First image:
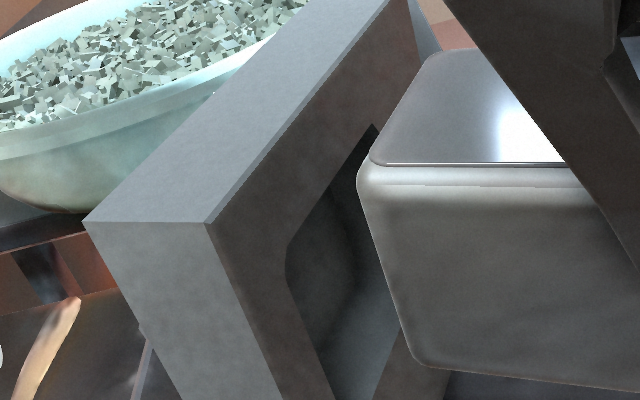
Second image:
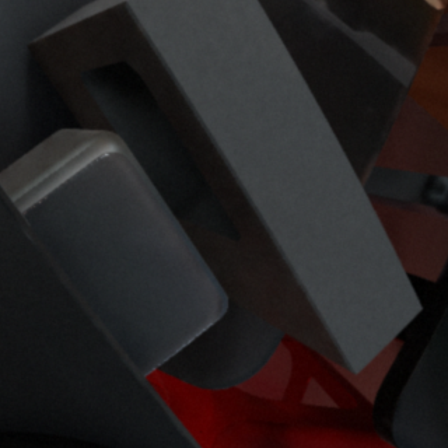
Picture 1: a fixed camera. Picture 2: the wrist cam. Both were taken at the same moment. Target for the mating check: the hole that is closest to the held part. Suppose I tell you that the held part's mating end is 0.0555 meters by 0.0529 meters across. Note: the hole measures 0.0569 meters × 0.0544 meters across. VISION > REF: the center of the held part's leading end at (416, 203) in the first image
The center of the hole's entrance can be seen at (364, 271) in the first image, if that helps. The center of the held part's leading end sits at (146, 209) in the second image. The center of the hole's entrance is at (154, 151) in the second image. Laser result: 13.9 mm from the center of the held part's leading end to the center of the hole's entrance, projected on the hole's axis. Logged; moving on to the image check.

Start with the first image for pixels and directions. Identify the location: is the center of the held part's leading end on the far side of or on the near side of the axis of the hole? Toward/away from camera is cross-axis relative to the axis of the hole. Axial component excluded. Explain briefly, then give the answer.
The first image: leading end at (416, 203), hole at (364, 271)
The second image: leading end at (146, 209), hole at (154, 151)
Let g be the gap along the axis, d the offset away from the first image's camera, and s the offset downward in the first image
s ≈ -15.6 mm
In the first image it looks 10.9 mm out along the axis: 0.92 g + 0.4 d + 0.02 s = 10.9
In the second image it looks 10.5 mm across the axis (down is positive): 0.58 d - 0.82 s = 10.5
Solving: g = 13.9 mm, d = -4.0 mm
Final answer: Near side
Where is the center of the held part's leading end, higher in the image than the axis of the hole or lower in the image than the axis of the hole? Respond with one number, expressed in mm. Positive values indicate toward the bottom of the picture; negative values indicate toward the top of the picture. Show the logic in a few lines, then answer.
Leading end at (416, 203), hole at (364, 271)
Gap along the axis ≈ 13.9 mm
Pushed straight in, it lands at (358, 203)
Its miss has a component of 67.8 px toward the top of the picture
Scale that way ≈ 4.35 px/mm
Offset = 67.8 / 4.35 = 15.6 mm
Final answer: -15.6
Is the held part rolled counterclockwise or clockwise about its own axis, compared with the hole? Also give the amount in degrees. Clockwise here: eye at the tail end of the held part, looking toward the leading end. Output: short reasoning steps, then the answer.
Across its leading end, its midline runs from (390, 102) to (438, 287)
Matched to the hole, that would run from (391, 102) to (438, 288)
So it's rolled about 1° counterclockwise
Final answer: Counterclockwise, 1 degree
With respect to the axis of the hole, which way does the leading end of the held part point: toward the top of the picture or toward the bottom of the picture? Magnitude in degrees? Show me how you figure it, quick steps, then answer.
Leading end at (416, 203)
30 mm back along its center line: (560, 201)
If it were straight, that would be at (560, 202)
The difference has a component of 1.1 px toward the top of the picture
At about 5.03 px/mm, that's 1.1 / 5.03 = 0.2 mm
Its tail end leans asin(0.2 / 30) = 0° that way
Final answer: 0 degrees
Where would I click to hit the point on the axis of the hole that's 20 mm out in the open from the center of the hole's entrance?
(448, 275)
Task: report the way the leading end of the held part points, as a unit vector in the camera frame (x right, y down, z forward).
[-0.89, 0.01, 0.46]
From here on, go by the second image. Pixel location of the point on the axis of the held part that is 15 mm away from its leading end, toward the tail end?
(100, 245)
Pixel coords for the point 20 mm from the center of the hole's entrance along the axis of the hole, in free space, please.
(97, 194)
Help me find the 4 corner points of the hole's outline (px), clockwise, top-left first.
(74, 69), (130, 60), (251, 249), (171, 215)
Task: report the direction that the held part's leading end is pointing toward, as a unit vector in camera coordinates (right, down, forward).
[0.78, -0.59, 0.21]
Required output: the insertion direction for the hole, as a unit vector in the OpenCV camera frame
[0.79, -0.59, 0.20]
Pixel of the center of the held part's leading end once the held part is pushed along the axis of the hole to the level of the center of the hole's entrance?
(188, 176)
